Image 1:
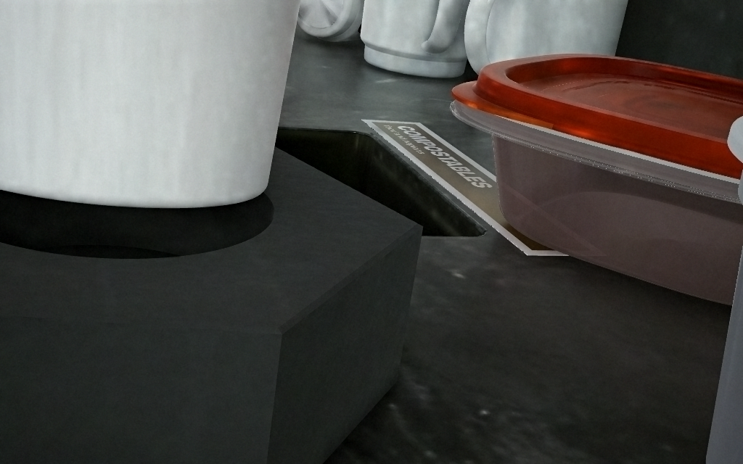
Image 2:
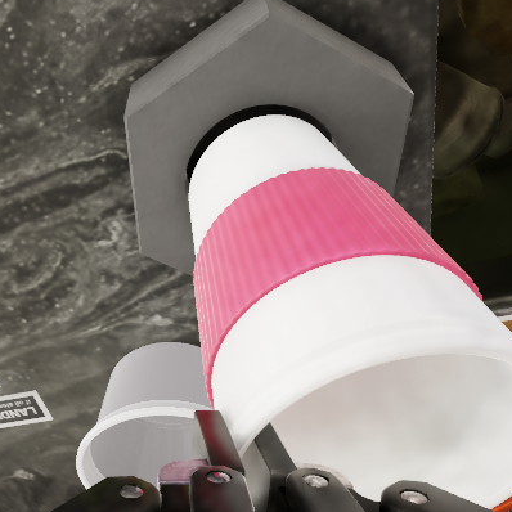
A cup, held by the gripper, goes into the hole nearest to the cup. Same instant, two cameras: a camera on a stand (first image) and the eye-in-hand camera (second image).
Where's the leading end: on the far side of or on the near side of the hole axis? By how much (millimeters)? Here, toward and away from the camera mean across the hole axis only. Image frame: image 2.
0.3 mm to the near side

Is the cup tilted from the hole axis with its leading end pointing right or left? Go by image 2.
Left

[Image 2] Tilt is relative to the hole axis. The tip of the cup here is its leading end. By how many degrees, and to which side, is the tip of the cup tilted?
8° to the left

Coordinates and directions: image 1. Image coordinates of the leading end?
(110, 175)

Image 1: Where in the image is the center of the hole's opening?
(110, 195)

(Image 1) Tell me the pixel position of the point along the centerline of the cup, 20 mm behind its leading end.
(117, 83)

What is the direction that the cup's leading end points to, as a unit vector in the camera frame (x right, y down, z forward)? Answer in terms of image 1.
[-0.13, 0.97, 0.20]

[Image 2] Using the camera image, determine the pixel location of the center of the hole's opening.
(261, 183)

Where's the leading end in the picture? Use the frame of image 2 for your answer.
(261, 187)

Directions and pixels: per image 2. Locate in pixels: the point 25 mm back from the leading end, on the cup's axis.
(273, 215)

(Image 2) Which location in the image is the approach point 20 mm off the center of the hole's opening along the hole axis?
(264, 204)

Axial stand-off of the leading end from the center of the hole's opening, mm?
4.6 mm

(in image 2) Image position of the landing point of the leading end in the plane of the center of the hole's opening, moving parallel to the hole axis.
(260, 183)

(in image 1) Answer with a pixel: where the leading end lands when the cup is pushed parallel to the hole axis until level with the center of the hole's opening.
(109, 196)
